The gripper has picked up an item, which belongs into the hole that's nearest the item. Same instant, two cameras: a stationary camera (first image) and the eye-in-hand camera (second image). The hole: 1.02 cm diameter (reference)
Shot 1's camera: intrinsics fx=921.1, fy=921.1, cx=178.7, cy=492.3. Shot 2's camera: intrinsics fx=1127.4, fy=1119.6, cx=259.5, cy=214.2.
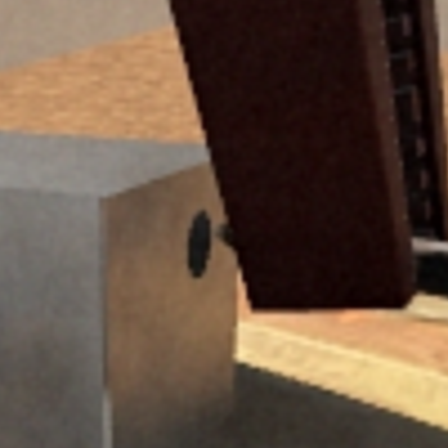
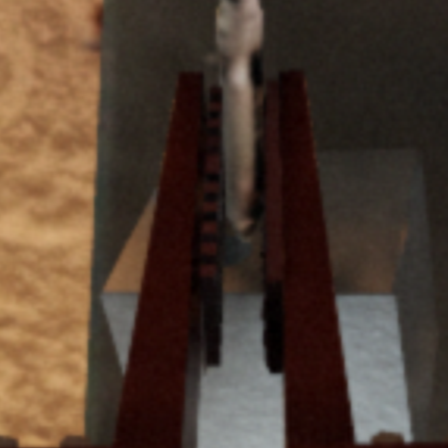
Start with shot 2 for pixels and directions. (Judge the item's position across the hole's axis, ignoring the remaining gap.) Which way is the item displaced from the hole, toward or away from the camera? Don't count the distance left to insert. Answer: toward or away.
toward
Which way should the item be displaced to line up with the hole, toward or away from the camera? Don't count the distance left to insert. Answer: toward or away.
away
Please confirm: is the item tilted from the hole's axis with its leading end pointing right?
no
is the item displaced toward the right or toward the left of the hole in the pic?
toward the right
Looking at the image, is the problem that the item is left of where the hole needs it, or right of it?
It's right of it.
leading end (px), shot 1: (217, 231)
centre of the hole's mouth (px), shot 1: (199, 245)
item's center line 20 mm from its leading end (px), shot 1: (347, 254)
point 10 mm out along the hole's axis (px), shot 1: (262, 251)
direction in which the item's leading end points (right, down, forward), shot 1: [-0.86, -0.27, 0.43]
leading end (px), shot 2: (245, 239)
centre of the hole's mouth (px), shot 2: (223, 251)
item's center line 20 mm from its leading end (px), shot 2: (242, 138)
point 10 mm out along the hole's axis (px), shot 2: (213, 204)
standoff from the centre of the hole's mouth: 4.9 mm
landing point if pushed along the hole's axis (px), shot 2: (250, 262)
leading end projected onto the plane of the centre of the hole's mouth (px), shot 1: (186, 228)
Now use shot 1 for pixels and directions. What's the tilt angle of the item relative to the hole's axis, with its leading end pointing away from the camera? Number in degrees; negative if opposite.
7
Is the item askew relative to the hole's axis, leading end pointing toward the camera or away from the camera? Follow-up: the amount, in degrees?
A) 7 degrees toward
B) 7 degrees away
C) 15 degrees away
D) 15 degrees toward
B
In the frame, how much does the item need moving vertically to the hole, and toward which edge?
2.2 mm, toward the bottom edge
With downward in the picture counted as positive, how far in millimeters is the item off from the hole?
-2.2 mm
